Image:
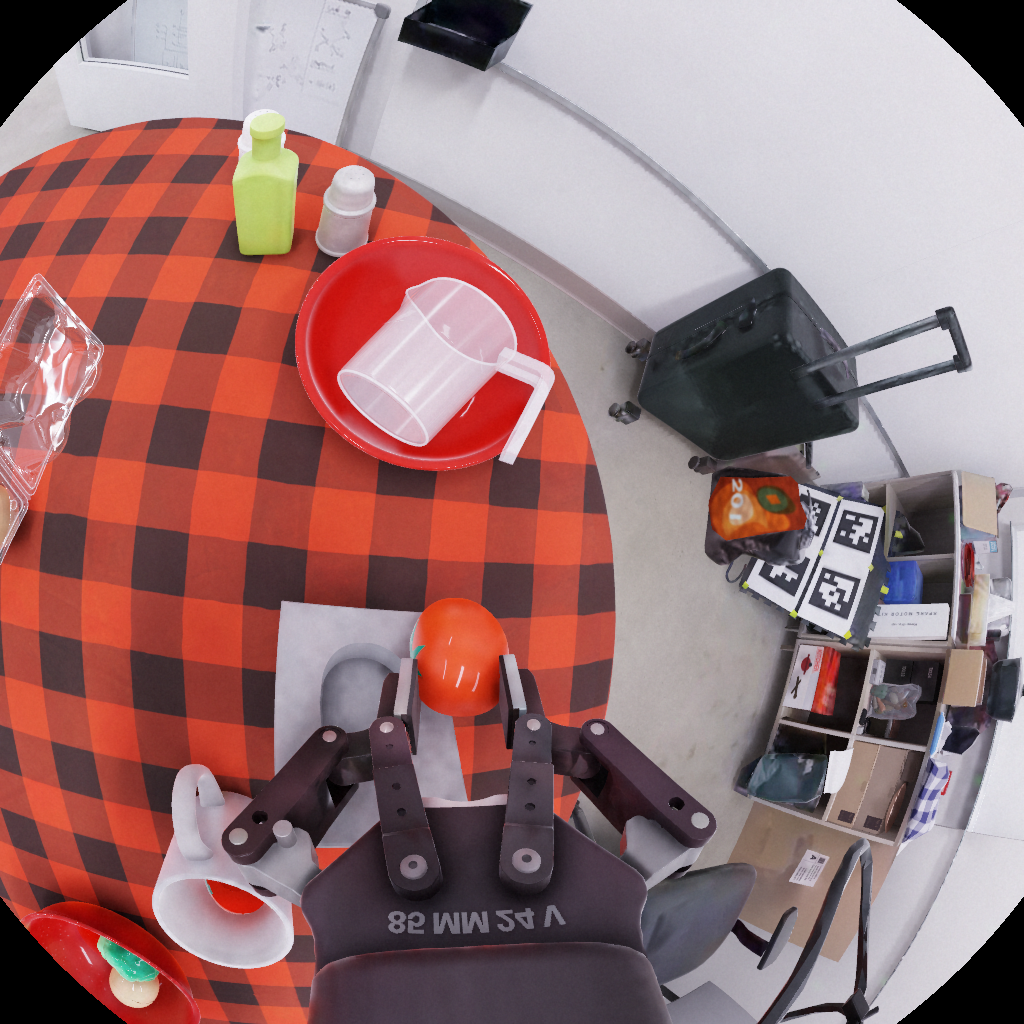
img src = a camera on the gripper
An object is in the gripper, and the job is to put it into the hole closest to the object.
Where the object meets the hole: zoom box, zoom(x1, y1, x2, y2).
zoom(270, 550, 630, 910)
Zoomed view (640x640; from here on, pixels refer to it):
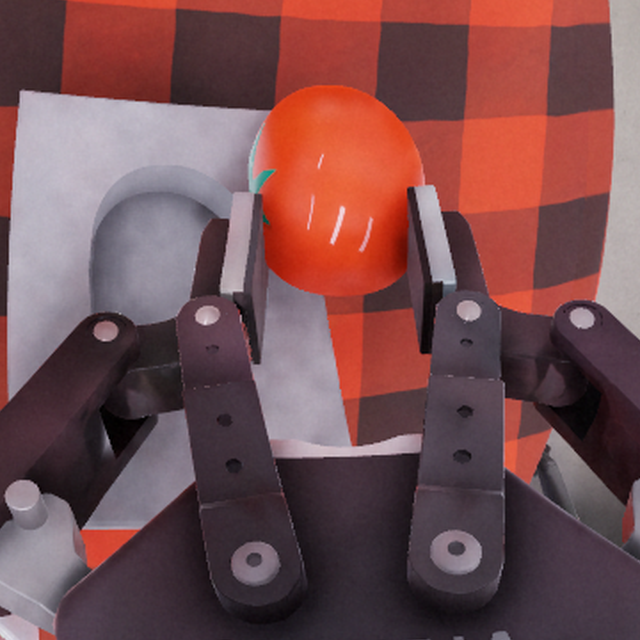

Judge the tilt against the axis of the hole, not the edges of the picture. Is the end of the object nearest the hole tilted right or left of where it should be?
right

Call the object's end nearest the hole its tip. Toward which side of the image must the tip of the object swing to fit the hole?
Left

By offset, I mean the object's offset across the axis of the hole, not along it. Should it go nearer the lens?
Yes

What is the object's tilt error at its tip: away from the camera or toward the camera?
The tip is off by 8.6° toward the camera.

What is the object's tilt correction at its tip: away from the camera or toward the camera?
The tip needs 8.6° away from the camera.

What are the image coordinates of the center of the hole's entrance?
(178, 270)

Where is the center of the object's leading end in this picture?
(333, 199)

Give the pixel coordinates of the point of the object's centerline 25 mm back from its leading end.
(350, 133)

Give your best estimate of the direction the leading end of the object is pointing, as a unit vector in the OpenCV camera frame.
[-0.24, 0.84, 0.49]

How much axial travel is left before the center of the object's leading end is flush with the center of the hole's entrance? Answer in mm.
19.5 mm

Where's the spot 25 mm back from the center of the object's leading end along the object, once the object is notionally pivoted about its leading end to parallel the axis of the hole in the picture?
(365, 153)

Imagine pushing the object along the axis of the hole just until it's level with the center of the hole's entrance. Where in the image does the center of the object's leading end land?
(312, 228)

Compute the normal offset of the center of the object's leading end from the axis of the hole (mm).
40.2 mm
